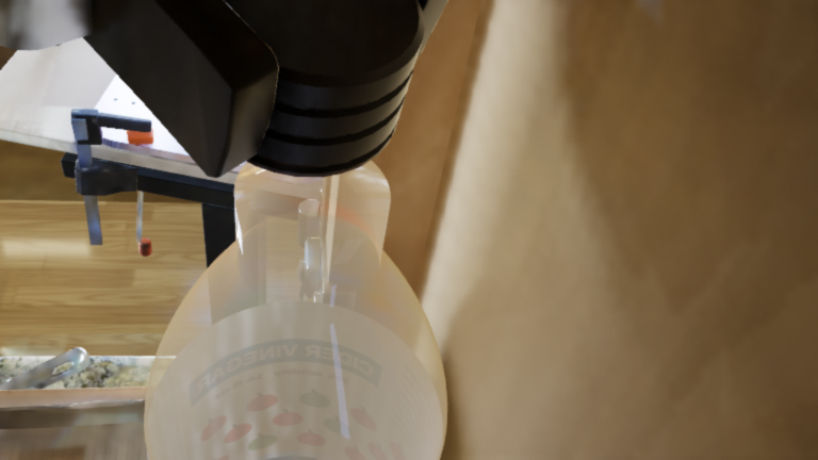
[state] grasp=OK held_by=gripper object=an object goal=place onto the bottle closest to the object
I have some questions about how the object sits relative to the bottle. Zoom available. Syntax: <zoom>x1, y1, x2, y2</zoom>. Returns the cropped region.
<zoom>30, 0, 450, 420</zoom>
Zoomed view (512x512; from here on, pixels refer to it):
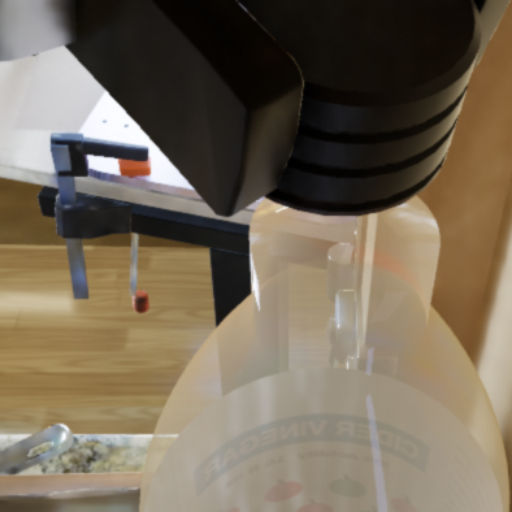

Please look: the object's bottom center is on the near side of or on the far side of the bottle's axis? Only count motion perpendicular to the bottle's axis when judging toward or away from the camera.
far side

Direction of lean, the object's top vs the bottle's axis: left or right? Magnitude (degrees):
right, 5 degrees

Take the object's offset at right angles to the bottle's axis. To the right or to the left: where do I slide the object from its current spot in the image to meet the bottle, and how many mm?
To the right, 2.8 mm

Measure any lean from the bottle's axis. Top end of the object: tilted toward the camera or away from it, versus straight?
Toward
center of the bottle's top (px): [346, 233]
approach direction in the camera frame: [-0.13, 0.66, 0.74]
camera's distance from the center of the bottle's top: 12.9 cm
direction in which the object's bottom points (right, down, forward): [-0.22, 0.57, 0.79]
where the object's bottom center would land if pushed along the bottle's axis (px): [326, 210]
